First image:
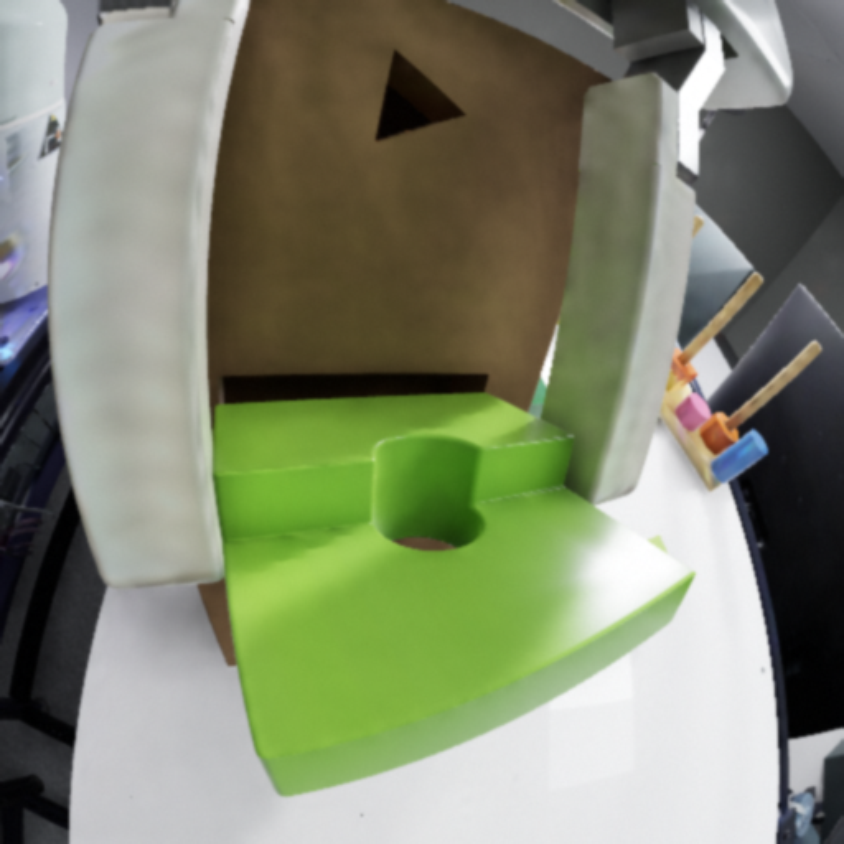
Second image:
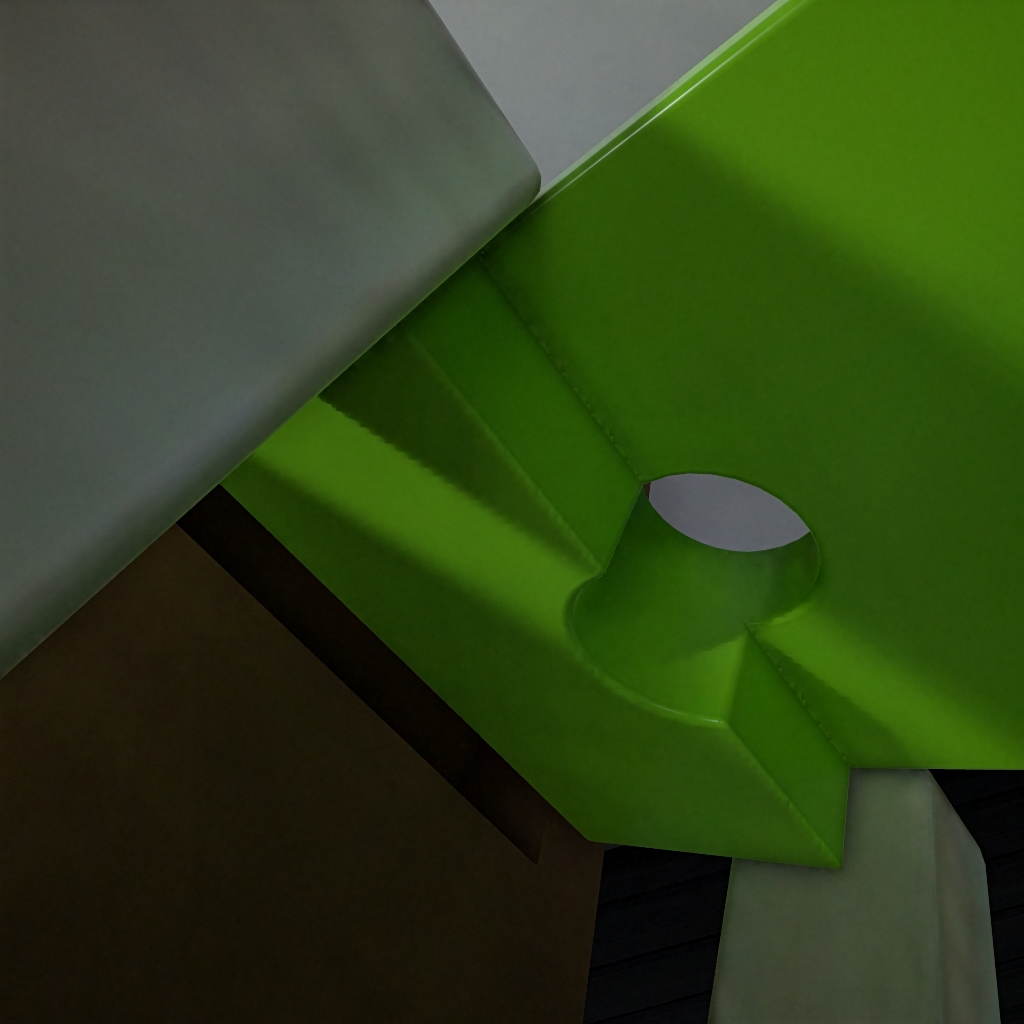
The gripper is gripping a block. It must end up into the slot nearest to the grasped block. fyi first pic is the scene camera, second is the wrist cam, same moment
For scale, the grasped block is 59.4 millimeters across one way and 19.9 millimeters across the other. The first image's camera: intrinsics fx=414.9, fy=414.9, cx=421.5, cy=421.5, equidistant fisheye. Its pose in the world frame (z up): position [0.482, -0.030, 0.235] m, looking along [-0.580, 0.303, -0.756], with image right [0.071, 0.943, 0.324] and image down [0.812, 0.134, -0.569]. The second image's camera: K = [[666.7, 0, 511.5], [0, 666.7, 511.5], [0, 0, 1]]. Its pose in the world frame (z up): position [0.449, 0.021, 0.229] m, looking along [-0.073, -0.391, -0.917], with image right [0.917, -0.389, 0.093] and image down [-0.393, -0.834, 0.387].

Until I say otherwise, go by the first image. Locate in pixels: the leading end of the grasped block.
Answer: [362, 442]

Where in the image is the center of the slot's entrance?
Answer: [360, 417]

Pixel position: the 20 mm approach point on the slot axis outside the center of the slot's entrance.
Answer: [388, 474]

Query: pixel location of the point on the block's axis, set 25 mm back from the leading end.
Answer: [413, 499]

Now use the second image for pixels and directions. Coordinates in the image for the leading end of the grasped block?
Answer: [467, 612]

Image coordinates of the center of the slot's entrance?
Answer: [408, 630]

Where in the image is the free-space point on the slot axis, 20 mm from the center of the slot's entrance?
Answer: [550, 577]

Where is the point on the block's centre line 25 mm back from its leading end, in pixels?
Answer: [655, 569]

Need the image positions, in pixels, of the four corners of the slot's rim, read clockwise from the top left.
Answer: [135, 484], [268, 375], [567, 716], [537, 866]

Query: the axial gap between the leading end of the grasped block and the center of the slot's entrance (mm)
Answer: 8

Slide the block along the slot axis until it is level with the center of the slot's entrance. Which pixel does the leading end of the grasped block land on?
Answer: [419, 630]

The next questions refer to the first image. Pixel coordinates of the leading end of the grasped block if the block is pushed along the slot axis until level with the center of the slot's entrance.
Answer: [353, 423]

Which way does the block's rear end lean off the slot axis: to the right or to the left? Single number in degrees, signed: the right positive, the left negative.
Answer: 8.0

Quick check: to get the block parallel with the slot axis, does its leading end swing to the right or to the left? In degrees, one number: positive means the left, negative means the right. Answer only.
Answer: -8.0

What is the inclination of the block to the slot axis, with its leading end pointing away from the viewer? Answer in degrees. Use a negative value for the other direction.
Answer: 10.5

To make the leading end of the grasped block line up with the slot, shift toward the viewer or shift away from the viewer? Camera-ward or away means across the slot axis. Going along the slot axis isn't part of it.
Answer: toward

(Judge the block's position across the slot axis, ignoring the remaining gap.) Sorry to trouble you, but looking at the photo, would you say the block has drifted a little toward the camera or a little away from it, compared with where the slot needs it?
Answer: away

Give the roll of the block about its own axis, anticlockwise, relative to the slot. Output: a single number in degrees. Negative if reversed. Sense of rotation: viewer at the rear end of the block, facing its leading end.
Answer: -0.1

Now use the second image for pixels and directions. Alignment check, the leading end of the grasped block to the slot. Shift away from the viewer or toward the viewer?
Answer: toward

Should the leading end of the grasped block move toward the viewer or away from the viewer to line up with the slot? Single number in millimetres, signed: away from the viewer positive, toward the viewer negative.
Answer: -2
